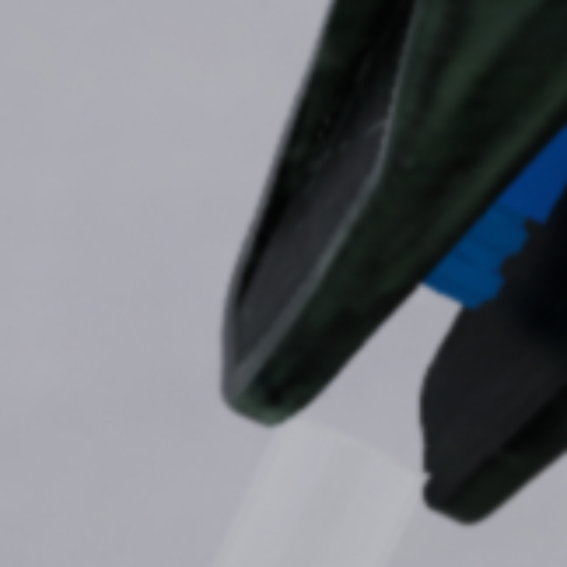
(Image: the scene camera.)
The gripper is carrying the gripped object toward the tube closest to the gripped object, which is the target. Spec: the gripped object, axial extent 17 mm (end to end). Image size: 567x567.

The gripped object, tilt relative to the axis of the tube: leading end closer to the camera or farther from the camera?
farther

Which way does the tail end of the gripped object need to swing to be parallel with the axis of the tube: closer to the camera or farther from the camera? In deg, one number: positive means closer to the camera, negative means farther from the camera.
-7

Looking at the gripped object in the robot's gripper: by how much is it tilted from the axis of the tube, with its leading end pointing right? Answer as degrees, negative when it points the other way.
-3

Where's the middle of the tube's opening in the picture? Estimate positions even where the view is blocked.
[357, 442]

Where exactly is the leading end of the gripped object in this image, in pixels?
[422, 281]

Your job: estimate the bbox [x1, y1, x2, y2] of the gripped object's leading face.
[359, 248, 485, 314]

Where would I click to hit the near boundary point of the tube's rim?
[358, 441]

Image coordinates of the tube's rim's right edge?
[426, 473]

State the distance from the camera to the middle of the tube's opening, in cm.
27.1 cm

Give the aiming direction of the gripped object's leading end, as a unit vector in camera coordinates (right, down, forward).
[-0.47, 0.88, 0.01]

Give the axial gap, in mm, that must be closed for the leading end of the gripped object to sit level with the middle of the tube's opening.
13.4 mm

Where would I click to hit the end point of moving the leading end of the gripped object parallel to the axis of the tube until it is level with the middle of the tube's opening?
[348, 438]

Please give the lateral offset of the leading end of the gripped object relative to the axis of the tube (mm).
2.6

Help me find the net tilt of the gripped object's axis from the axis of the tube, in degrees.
8
